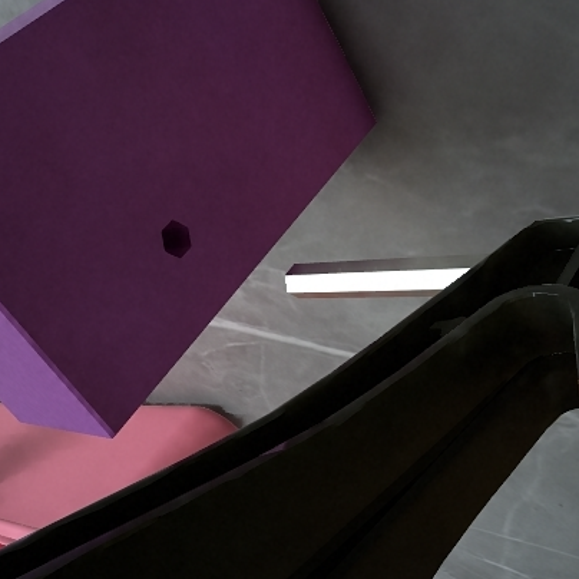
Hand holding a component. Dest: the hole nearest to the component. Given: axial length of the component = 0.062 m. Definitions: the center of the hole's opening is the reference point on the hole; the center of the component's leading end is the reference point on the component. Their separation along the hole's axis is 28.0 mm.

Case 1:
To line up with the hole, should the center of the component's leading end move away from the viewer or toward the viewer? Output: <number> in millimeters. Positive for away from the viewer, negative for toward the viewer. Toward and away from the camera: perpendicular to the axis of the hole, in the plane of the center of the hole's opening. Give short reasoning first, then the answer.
Leading end at [293, 281], hole at [176, 239]
Gap along the axis ≈ 28.0 mm
Pushed straight in, it lands at [160, 286]
Its miss has a component of 19.7 px toward the viewer
Scale that way ≈ 5.28 px/mm
Offset = 19.7 / 5.28 = 3.7 mm
Answer: 3.7
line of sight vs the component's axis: 46 degrees
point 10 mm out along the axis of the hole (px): [219, 234]
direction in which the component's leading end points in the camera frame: [-0.75, 0.01, 0.66]
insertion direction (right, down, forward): [-0.75, 0.03, 0.66]
